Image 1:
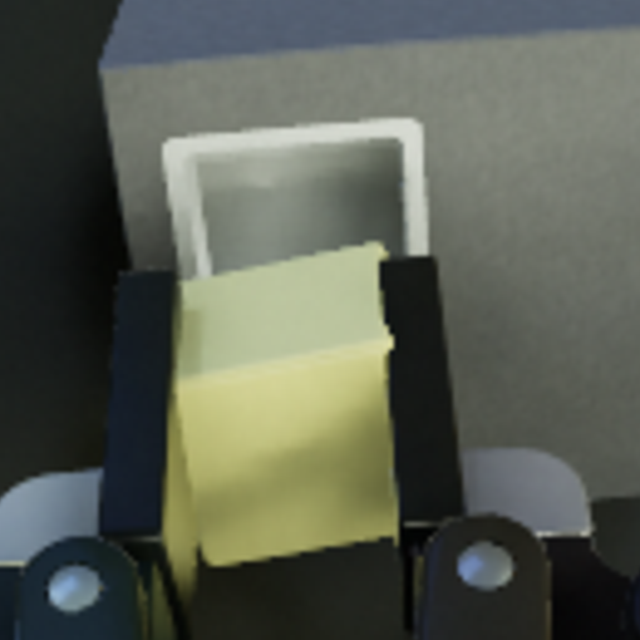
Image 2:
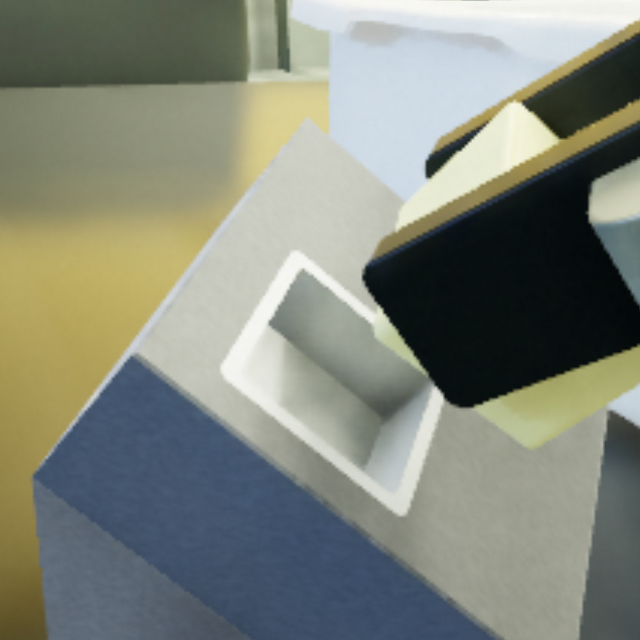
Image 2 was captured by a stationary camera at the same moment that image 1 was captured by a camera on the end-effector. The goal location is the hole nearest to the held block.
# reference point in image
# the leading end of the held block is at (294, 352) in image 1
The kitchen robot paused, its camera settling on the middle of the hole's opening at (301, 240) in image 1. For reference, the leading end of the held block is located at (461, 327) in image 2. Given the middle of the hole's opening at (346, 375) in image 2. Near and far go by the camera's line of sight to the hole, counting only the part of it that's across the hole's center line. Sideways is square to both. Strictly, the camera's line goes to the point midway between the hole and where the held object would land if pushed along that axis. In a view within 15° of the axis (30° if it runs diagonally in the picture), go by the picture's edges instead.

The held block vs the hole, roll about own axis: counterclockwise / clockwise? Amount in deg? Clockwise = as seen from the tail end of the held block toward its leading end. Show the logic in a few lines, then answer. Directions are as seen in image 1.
Across its leading end, its midline runs from (186, 373) to (405, 331)
Matched to the hole, that would run from (183, 361) to (407, 344)
So it's rolled about 8° counterclockwise
=> 8° counterclockwise
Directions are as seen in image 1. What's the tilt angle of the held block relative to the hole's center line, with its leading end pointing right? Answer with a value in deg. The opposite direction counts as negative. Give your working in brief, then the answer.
Leading end at (294, 352)
20 mm back along its center line: (294, 453)
If it were straight, that would be at (295, 450)
The difference has a component of 1.0 px left
At about 8.92 px/mm, that's 1.0 / 8.92 = 0.1 mm
Its tail end leans asin(0.1 / 20) = 0° that way
=> 0
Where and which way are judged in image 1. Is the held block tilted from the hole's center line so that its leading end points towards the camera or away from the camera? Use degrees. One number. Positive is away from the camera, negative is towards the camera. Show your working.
If it were straight, the held block would be seen about 33° from end-on
It's seen about 35° from end-on
Its tail end leans 35 - 33 = 2° away from the camera, so its leading end points towards the camera
=> -2
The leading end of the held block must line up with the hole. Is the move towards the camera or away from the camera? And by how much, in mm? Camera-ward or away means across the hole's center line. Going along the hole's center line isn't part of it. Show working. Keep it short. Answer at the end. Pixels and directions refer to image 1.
Image 1: leading end at (294, 352), hole at (301, 240)
Image 2: leading end at (461, 327), hole at (346, 375)
Let g be the gap along the axis, d the offset away from image 1's camera, and s the offset to the right in image 1
s ≈ -1.0 mm
In image 1 it looks 13.9 mm out along the axis: 0.48 g + 0.88 d = 13.9
In image 2 it looks 15.6 mm out along the axis: 0.8 g + 0.1 d + 0.59 s = 15.6
Solving: g = 19.6 mm, d = 5.1 mm
=> 5.1 mm towards
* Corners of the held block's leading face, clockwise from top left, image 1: (155, 283), (383, 237), (425, 417), (215, 456)
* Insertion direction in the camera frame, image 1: [-0.04, -0.52, 0.85]
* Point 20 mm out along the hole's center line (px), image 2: (437, 294)
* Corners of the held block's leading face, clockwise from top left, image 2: (397, 207), (539, 318), (531, 456), (366, 337)
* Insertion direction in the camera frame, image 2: [-0.53, 0.48, 0.70]
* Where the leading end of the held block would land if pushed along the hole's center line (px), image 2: (370, 403)
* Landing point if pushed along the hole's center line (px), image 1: (294, 274)
